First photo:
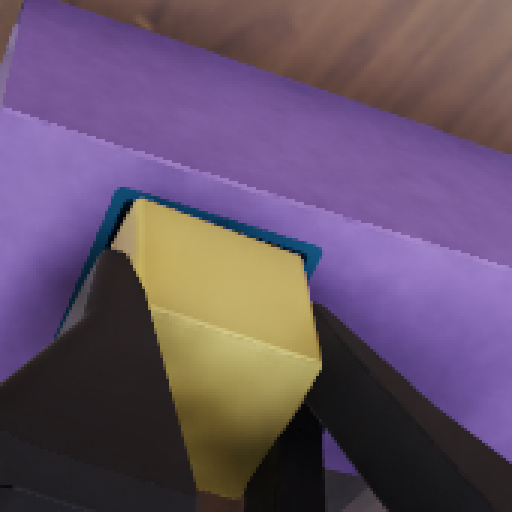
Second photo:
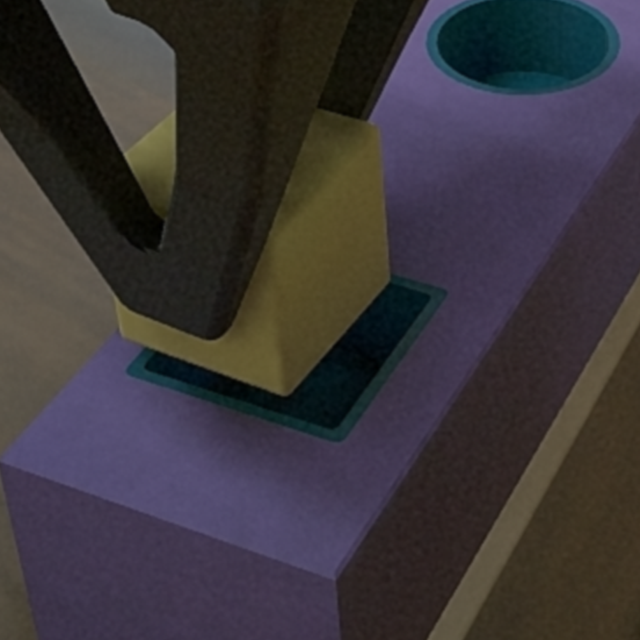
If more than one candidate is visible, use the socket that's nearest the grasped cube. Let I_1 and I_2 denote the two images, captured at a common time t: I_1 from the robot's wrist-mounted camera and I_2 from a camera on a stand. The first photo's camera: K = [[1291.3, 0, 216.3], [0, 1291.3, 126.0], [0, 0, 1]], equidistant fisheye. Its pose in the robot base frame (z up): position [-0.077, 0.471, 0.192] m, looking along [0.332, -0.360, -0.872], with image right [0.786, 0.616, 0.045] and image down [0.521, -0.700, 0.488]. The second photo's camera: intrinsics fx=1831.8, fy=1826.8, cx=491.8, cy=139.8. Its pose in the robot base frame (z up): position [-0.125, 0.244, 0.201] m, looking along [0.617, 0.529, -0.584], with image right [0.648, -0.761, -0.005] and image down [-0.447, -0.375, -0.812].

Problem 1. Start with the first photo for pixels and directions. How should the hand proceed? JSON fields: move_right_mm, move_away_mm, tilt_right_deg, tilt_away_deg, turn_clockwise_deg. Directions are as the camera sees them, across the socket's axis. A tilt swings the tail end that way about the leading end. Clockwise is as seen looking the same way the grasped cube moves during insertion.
{"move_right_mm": 0.0, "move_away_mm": 4.0, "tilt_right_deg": -1, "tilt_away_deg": 1, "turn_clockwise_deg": -4}
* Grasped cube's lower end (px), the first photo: x=183, y=294
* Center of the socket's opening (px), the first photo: x=184, y=301
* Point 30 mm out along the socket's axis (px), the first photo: x=189, y=440
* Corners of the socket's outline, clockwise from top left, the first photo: x=125, y=197, x=310, y=254, x=236, y=393, x=63, y=345
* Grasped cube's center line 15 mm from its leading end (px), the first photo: x=187, y=359
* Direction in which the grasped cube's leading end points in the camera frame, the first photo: [-0.06, -0.47, 0.88]
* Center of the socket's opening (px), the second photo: x=290, y=331
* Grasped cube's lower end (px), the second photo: x=258, y=310
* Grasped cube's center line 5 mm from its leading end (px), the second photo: x=254, y=280
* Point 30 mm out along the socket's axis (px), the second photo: x=273, y=146
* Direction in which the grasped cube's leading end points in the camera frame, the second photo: [0.02, 0.82, 0.57]
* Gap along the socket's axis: 3.6 mm
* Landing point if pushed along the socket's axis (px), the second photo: x=260, y=330
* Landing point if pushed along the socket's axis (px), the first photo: x=183, y=279
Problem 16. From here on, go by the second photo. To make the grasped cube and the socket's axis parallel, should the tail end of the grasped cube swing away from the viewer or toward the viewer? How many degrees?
0.9 degrees toward
